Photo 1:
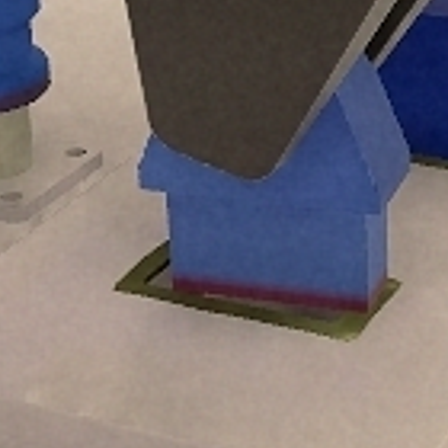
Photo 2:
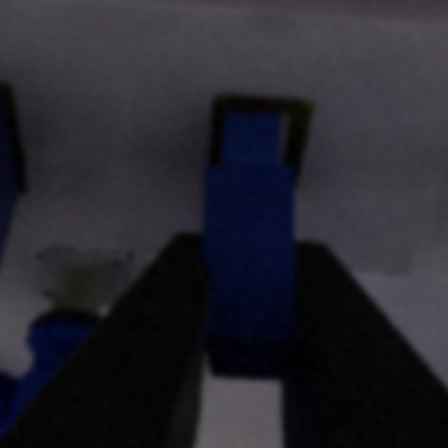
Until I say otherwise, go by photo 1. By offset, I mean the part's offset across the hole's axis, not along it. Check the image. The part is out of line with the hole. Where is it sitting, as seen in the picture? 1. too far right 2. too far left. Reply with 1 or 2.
1
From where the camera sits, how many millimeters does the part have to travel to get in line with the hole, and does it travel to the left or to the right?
2.3 mm, to the left
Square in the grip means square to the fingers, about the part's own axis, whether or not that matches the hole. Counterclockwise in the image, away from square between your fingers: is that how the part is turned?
Yes
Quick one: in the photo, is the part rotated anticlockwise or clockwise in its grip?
It's rotated anticlockwise in its grip.
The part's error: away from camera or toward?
Toward the camera.
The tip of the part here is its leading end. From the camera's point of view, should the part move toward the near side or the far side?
Toward the far side.
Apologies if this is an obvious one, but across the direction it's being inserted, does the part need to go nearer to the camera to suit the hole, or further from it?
further
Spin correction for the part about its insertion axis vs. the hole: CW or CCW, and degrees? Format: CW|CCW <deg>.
CW 8
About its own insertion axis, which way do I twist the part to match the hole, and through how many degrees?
Clockwise, through 8 degrees.
